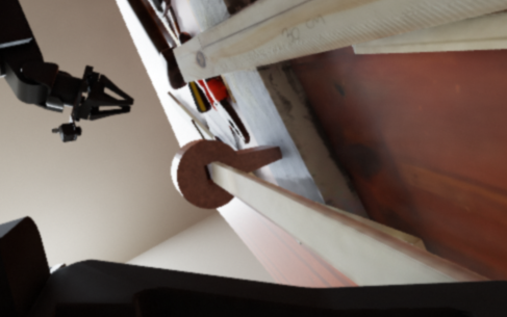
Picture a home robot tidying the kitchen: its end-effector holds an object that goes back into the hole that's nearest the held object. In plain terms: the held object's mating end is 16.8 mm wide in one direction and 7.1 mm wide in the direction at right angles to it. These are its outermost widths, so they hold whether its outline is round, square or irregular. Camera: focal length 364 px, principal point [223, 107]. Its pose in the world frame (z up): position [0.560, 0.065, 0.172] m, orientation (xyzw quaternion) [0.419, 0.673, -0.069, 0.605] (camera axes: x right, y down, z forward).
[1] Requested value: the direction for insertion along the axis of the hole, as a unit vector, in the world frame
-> [0.76, -0.65, 0.00]
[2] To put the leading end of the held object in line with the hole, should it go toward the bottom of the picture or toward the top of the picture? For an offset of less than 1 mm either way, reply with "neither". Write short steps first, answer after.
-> Leading end at [215, 171], hole at [211, 174]
Gap along the axis ≈ 19.3 mm
Pushed straight in, it lands at [210, 169]
Its miss has a component of 4.9 px toward the top of the picture
Scale that way ≈ 1.14 px/mm
Offset = 4.9 / 1.14 = 4.3 mm
Answer: down
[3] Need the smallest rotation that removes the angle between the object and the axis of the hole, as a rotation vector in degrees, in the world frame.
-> [-1, -2, 0]
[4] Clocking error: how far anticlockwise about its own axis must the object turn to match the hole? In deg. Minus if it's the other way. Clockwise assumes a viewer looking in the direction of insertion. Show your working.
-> Across its leading end, its midline runs from [214, 161] to [216, 181]
Matched to the hole, that would run from [213, 161] to [218, 180]
So it's rolled about 10° clockwise
Answer: 10
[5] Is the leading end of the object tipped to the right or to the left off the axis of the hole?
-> right
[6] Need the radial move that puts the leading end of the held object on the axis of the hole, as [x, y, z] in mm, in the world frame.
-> [2.6, 3.0, 1.6]
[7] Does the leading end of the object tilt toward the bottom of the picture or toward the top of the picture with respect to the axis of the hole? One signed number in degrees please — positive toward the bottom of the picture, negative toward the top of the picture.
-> -1
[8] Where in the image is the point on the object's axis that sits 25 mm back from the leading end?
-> [222, 175]
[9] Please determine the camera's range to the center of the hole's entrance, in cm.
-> 32.7 cm
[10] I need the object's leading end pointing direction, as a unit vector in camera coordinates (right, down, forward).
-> [-0.22, 0.06, 0.97]
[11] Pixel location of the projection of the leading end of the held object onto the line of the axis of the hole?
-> [216, 176]
